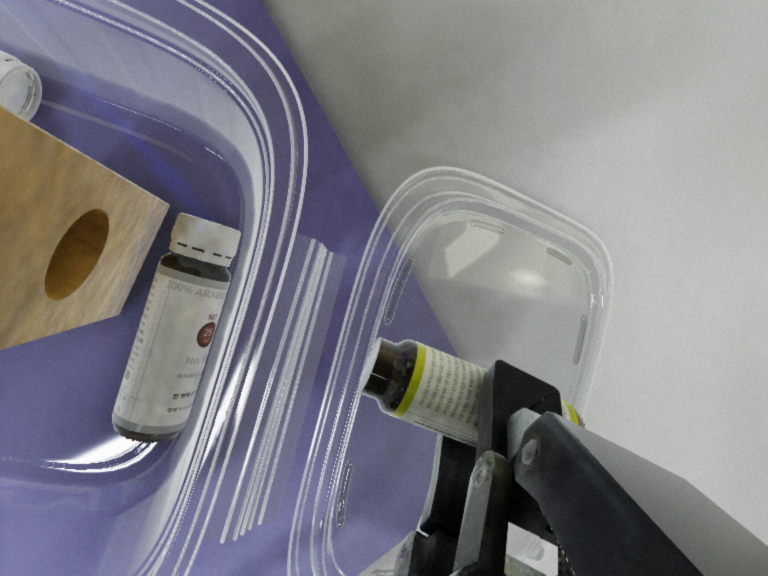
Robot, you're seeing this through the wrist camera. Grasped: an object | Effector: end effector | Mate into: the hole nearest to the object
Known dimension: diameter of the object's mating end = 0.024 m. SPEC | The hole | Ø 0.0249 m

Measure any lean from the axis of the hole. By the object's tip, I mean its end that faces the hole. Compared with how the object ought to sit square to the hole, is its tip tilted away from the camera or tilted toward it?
Away from the camera
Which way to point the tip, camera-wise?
Toward the camera.
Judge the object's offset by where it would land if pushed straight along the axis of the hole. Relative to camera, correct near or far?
Near
